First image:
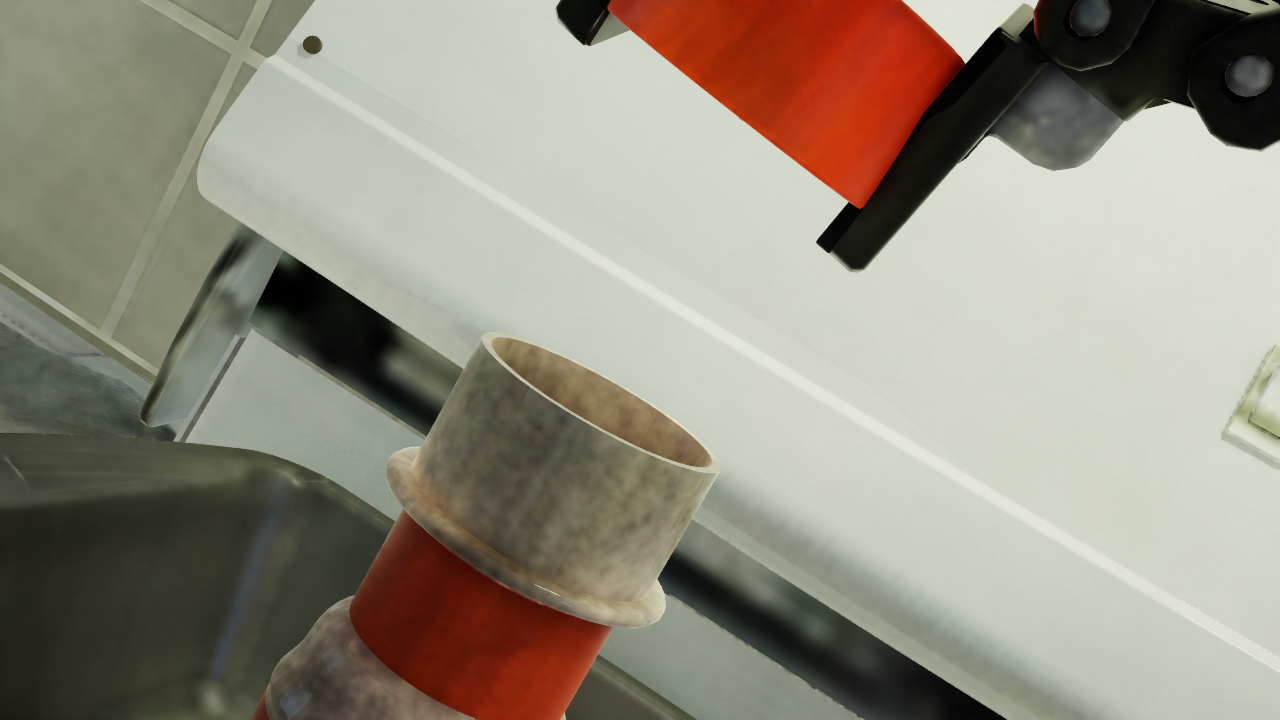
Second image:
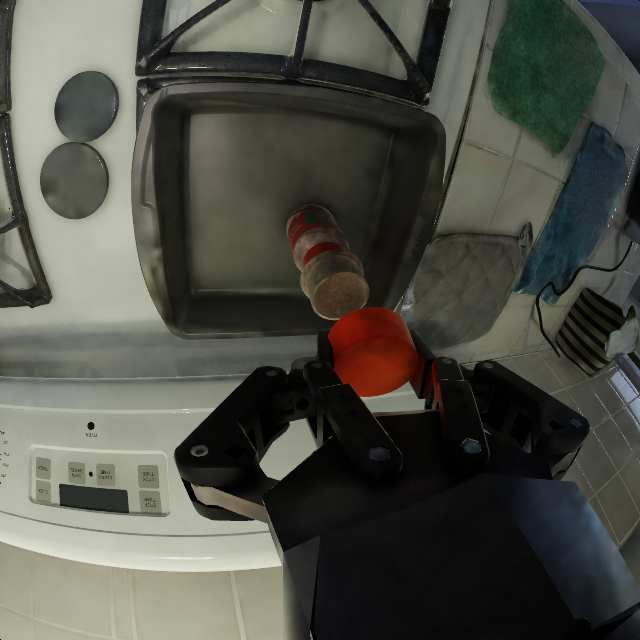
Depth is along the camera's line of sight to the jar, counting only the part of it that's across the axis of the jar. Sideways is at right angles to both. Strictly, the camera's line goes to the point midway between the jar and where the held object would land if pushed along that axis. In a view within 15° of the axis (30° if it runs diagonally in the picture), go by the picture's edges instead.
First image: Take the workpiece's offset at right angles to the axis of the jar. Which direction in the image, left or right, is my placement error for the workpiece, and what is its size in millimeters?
Left, 3 mm
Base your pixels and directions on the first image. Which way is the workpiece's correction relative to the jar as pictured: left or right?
Right
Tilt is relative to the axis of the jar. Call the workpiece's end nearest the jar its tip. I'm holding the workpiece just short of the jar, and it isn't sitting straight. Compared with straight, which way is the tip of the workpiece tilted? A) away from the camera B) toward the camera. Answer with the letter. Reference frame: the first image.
A
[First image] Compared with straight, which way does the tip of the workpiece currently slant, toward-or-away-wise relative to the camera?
Away from the camera
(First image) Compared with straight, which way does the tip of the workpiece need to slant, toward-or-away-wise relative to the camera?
Toward the camera
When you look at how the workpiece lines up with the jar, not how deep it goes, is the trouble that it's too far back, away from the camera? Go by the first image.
No
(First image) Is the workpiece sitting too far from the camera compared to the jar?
No
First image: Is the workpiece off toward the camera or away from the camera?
toward the camera
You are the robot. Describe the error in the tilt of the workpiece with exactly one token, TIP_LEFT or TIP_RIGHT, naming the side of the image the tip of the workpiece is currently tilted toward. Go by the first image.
TIP_LEFT
